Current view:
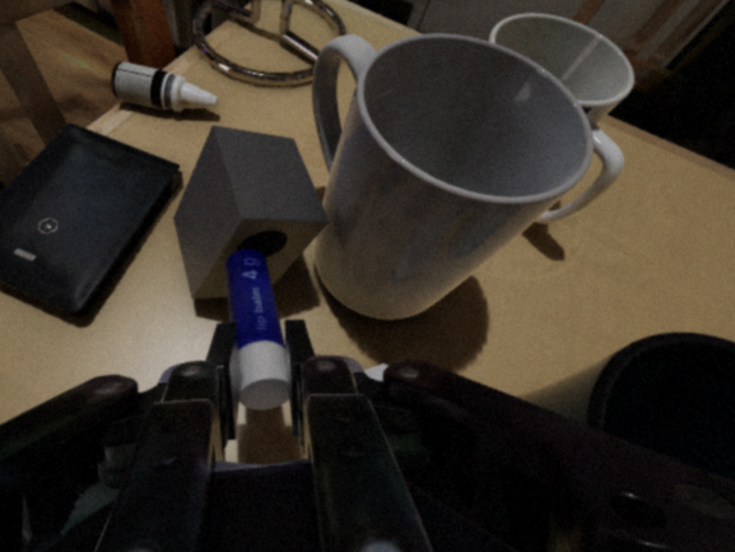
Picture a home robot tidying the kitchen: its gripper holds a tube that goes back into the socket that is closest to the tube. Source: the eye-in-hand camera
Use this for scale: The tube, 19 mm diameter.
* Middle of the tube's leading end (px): (245, 265)
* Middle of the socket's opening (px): (262, 245)
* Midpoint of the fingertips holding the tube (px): (261, 348)
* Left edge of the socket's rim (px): (236, 253)
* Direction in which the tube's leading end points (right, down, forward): [-0.14, -0.65, 0.75]
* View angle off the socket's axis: 60.7 deg
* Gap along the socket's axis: 9.3 mm
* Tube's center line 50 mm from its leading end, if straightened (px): (278, 372)
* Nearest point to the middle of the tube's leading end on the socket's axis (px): (267, 262)
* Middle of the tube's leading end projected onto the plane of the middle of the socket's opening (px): (240, 247)
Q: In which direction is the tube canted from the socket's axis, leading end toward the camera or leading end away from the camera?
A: Away
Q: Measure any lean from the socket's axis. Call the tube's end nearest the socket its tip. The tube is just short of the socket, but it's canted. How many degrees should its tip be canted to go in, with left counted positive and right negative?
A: +4.5°
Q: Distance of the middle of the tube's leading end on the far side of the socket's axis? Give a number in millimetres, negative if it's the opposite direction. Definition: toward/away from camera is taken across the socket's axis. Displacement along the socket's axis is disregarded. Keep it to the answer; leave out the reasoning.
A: -4.3
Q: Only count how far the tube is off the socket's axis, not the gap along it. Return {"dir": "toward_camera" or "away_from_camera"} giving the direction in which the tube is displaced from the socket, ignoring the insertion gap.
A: {"dir": "toward_camera"}
